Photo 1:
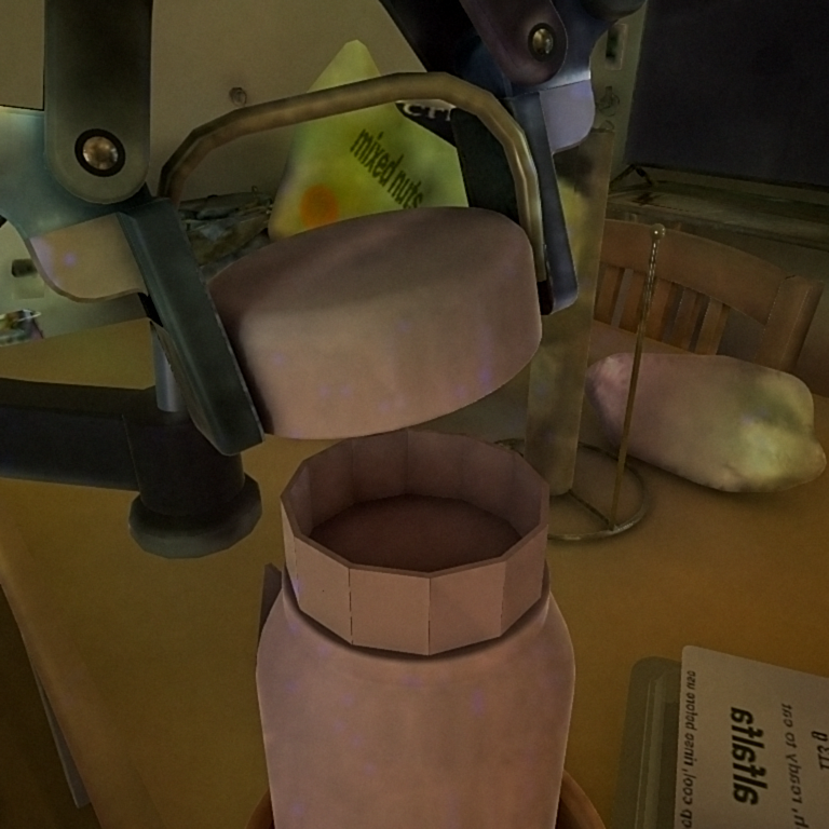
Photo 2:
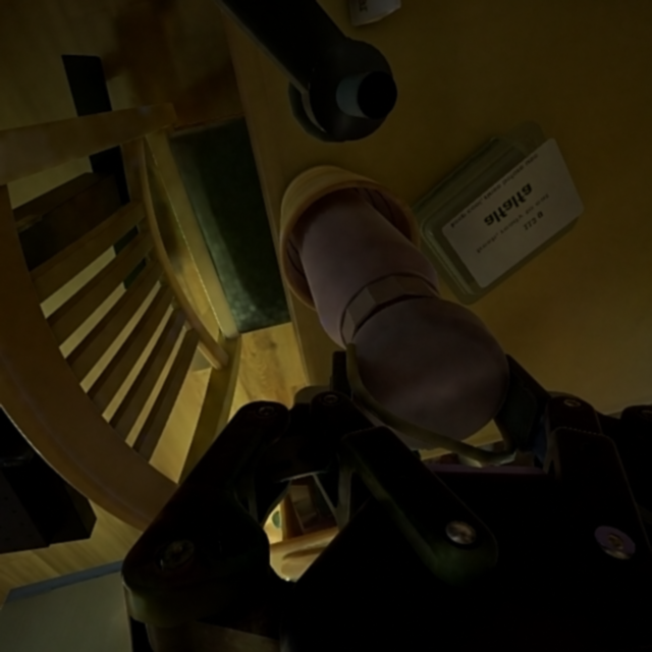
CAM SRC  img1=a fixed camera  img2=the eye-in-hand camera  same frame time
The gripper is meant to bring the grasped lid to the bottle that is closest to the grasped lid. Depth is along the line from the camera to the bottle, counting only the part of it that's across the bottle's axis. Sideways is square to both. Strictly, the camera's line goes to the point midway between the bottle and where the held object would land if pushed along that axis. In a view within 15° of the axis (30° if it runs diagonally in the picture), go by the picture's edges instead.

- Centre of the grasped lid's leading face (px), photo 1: (380, 354)
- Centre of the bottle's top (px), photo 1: (416, 490)
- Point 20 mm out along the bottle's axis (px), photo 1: (417, 399)
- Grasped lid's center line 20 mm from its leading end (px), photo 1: (355, 250)
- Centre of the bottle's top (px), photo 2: (403, 341)
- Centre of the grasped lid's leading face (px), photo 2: (418, 364)
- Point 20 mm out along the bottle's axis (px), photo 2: (419, 366)
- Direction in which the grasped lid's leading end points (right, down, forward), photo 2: [0.03, -0.46, 0.89]
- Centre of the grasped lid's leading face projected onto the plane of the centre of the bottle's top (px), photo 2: (397, 329)
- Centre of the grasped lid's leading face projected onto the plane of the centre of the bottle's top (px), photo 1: (383, 480)
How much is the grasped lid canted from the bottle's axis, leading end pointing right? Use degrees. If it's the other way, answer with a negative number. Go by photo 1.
12
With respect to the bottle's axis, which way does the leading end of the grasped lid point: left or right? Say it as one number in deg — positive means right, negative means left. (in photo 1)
12
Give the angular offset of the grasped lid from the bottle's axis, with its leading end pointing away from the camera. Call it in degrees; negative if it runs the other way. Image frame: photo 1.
2
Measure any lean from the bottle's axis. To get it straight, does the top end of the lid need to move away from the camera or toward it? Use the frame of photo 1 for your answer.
Away
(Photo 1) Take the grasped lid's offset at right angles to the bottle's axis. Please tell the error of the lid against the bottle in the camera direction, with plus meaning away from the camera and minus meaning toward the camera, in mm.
+4 mm
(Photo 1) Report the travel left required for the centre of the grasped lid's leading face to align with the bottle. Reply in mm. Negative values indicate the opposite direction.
-7
